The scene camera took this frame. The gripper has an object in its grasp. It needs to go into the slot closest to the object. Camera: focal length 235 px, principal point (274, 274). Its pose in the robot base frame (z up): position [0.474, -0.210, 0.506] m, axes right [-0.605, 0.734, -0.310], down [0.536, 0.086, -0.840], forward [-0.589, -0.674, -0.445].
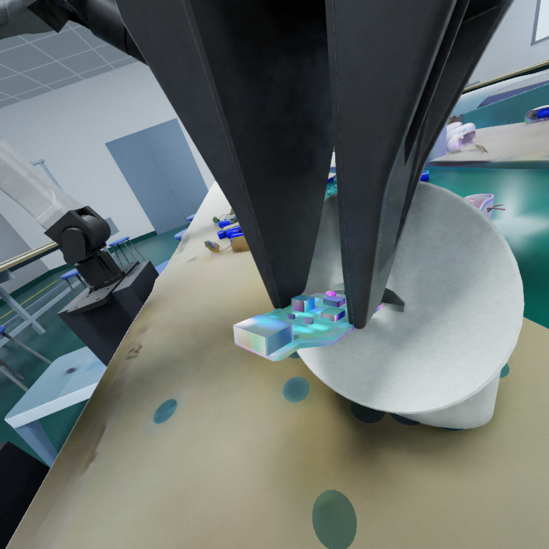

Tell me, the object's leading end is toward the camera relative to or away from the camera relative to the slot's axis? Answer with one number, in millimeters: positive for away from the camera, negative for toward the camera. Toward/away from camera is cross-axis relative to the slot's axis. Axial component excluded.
+0.4
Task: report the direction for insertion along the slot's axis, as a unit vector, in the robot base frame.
[-0.84, 0.00, -0.54]
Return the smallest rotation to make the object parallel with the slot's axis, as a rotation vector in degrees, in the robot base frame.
[0, -10, 0]
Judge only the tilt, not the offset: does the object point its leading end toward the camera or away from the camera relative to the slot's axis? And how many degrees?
2° toward
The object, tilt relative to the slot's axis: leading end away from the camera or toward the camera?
toward
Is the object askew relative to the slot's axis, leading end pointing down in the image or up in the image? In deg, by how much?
9° up
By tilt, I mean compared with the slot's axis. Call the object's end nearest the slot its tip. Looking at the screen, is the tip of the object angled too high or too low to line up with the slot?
Too high
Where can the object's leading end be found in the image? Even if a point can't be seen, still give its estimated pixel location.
(350, 295)
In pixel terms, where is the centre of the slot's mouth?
(361, 293)
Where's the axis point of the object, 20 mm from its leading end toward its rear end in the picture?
(313, 314)
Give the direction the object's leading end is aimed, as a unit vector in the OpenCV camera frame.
[0.67, -0.16, 0.72]
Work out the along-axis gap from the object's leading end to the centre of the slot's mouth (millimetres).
7.2
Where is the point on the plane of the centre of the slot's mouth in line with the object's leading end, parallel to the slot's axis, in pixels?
(360, 294)
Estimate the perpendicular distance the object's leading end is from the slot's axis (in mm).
0.4
